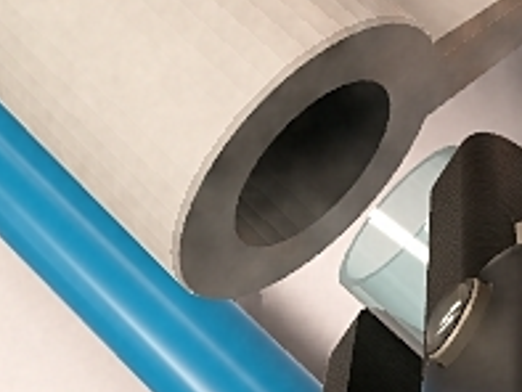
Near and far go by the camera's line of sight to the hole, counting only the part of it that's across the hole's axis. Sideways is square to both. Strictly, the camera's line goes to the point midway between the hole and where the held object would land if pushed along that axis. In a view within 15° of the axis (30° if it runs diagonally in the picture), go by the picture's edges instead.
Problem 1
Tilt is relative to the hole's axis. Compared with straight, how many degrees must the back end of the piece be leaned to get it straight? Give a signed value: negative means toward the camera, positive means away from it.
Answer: -6°
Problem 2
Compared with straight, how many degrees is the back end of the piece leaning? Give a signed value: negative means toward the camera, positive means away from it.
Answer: +6°
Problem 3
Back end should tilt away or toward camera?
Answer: toward
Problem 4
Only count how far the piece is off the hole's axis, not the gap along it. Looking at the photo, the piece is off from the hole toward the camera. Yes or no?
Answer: No
